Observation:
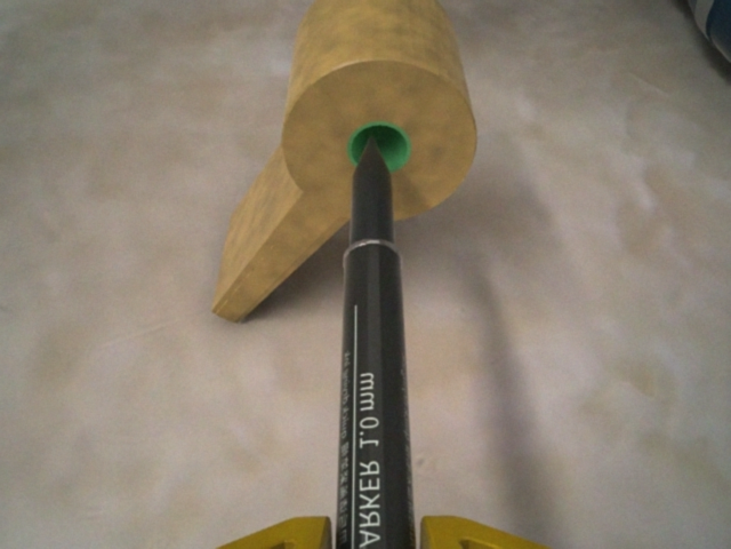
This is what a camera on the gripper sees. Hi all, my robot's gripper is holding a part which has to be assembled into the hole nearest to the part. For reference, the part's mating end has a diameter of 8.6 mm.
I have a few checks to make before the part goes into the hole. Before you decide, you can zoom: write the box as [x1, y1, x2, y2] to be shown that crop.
[320, 30, 490, 200]
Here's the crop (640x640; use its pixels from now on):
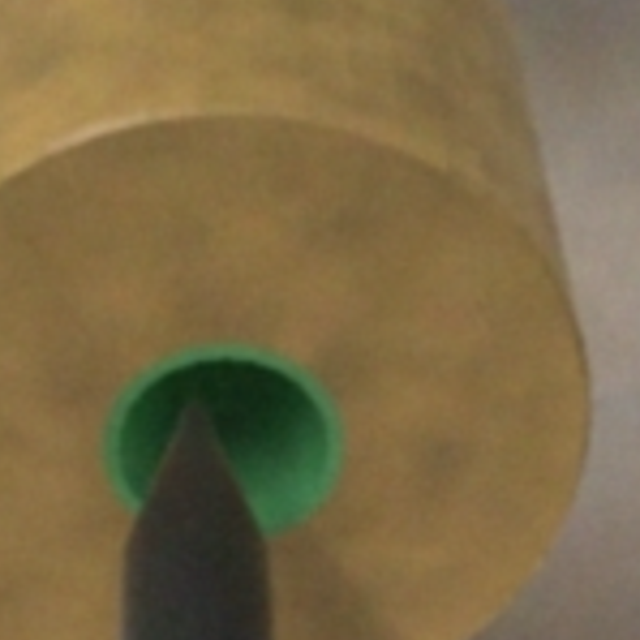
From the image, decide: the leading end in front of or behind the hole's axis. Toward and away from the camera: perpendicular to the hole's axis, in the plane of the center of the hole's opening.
In front
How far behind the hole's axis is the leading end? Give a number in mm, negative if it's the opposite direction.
-5.6
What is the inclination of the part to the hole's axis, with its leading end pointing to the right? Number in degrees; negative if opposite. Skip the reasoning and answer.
0.5
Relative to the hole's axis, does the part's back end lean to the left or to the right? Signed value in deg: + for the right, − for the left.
-0.5
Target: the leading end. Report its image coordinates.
(194, 400)
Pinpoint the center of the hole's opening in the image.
(223, 449)
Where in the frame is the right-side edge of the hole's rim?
(329, 445)
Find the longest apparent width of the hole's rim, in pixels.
212
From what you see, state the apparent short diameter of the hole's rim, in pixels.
176
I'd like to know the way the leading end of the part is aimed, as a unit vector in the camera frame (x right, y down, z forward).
[0.00, -0.71, 0.70]
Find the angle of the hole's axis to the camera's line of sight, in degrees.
34.7
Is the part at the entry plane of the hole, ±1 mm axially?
No
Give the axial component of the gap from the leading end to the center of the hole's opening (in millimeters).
2.8
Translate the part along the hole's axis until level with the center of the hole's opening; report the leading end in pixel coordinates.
(193, 374)
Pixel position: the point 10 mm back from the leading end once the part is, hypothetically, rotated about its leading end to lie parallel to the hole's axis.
(196, 498)
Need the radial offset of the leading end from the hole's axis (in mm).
5.8
